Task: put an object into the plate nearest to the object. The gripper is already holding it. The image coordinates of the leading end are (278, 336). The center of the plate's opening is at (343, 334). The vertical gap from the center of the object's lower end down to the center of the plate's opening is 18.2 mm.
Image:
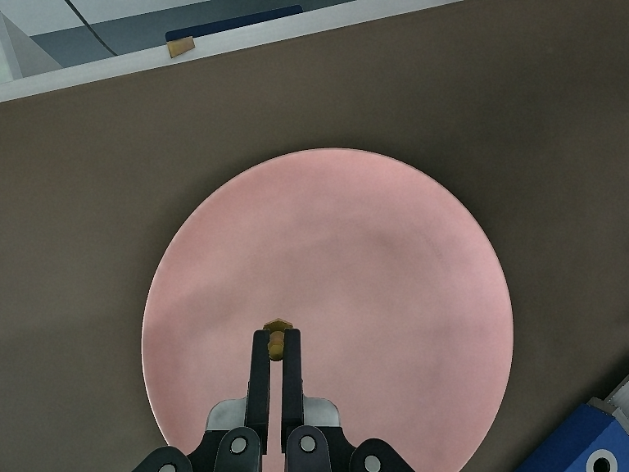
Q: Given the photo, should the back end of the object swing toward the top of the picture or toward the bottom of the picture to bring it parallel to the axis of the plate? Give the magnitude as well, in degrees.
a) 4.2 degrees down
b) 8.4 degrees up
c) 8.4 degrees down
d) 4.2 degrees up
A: a
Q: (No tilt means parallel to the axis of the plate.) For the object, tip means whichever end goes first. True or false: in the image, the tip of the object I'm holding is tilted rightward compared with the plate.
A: True
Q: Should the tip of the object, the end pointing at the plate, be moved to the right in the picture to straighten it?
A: No
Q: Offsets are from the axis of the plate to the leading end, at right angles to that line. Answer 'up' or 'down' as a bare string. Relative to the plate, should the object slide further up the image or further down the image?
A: down
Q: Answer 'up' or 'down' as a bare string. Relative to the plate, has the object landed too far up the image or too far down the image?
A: up
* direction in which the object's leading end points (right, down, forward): [-0.08, 0.12, 0.99]
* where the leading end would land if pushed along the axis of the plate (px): (277, 327)
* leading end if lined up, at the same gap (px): (351, 344)
